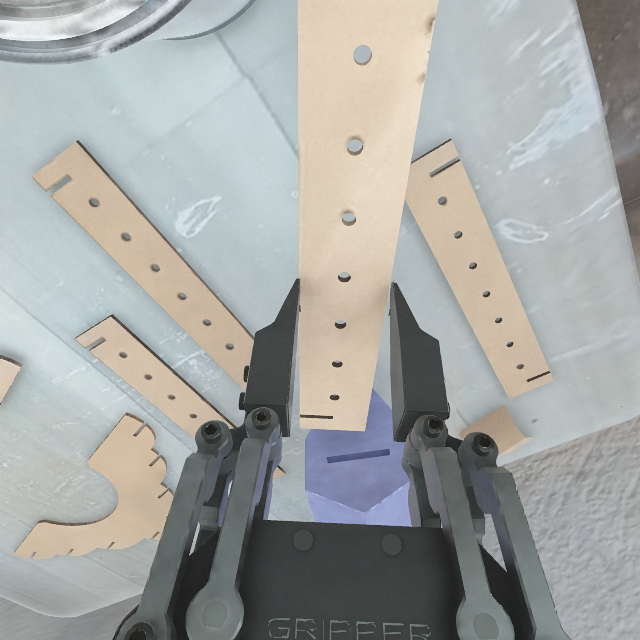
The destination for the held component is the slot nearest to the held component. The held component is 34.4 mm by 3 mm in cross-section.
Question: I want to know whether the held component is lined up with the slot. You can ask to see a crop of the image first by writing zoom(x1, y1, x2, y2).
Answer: zoom(150, 220, 480, 550)
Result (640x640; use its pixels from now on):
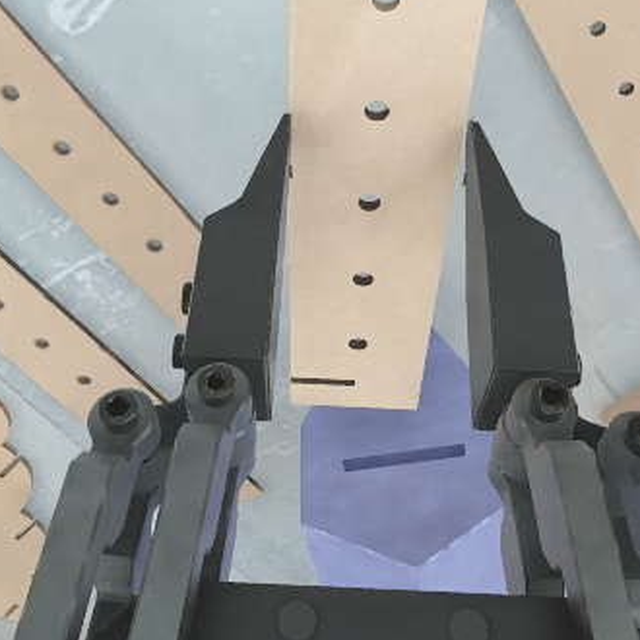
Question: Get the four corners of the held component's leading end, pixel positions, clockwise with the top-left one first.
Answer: [291, 394], [416, 400], [416, 409], [290, 403]
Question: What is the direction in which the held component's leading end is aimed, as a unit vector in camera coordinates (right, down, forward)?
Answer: [-0.03, 0.73, 0.68]
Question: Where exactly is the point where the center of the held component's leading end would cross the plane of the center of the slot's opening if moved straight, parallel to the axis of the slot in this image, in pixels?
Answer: [367, 459]
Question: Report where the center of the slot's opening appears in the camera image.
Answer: [403, 457]
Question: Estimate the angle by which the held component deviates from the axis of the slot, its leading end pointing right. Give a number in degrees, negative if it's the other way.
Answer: -11
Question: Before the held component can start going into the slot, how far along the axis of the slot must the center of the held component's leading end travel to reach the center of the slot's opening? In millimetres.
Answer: 25 mm
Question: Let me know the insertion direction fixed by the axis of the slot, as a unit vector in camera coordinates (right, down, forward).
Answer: [0.18, 0.80, 0.57]
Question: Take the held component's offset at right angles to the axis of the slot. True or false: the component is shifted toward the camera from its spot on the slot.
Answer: False
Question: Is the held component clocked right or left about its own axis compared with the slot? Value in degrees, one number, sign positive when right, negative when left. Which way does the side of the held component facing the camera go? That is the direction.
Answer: -4
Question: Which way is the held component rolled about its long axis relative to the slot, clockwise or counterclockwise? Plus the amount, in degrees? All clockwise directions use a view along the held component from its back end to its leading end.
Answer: clockwise, 4°
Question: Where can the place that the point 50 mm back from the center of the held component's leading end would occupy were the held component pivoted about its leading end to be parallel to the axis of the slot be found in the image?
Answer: [320, 263]
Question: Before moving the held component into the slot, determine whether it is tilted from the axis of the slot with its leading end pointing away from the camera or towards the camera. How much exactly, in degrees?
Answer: away, 9°
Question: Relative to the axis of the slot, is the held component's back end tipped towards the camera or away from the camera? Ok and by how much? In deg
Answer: towards, 9°
